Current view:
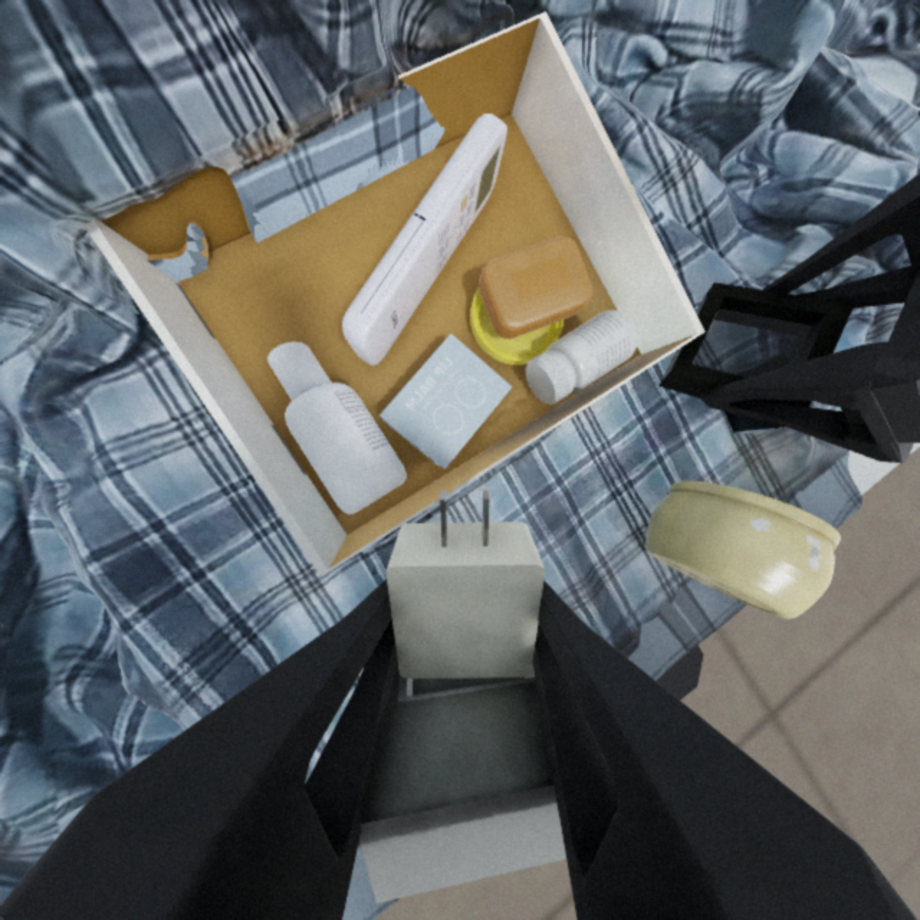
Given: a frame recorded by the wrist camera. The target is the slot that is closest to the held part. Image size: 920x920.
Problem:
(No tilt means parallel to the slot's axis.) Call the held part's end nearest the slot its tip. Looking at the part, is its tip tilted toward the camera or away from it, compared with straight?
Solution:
away

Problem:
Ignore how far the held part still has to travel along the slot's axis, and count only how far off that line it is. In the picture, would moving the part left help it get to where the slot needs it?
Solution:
No

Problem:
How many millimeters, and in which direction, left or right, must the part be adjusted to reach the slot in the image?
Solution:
2.0 mm, right

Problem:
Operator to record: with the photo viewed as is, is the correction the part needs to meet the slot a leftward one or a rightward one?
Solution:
Rightward

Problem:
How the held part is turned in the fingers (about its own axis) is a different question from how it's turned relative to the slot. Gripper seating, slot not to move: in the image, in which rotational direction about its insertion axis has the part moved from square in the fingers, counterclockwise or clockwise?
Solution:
Counterclockwise

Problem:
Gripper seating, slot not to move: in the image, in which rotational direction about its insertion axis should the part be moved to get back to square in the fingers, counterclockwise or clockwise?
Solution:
Clockwise

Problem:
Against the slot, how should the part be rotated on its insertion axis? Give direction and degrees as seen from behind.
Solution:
Anticlockwise 7°

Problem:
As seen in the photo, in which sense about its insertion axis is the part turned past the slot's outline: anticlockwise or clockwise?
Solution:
clockwise
